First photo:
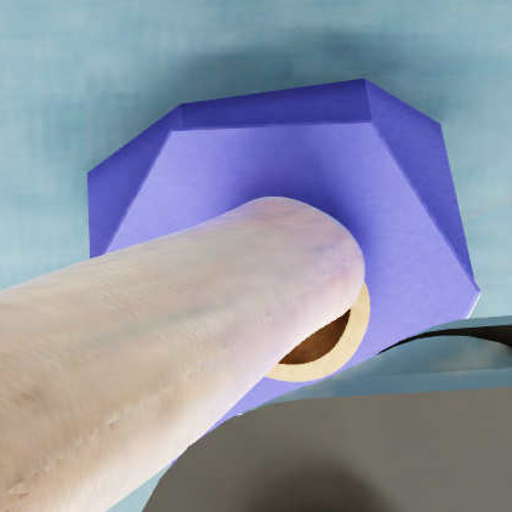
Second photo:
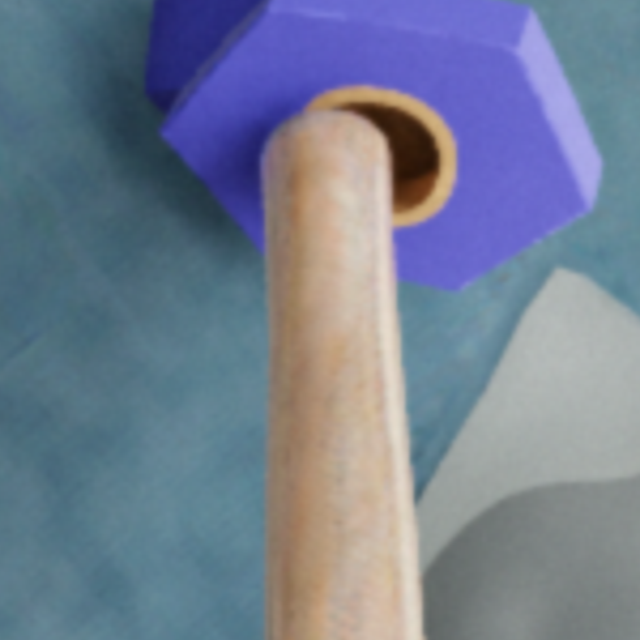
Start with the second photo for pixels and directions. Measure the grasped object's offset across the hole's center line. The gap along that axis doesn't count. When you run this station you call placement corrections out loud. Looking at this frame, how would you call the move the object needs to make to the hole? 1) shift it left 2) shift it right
2

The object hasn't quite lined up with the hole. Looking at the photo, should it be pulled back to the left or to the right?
It should be pulled back to the right.

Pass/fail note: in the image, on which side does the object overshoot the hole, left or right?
Left

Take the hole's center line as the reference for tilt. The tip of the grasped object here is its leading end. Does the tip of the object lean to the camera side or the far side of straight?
It leans to the far side, by 3°.

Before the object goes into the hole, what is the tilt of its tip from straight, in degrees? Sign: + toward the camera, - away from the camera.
-3°

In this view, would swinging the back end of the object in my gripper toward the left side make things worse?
No

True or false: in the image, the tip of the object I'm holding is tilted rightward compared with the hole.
False

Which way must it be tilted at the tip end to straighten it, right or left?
right
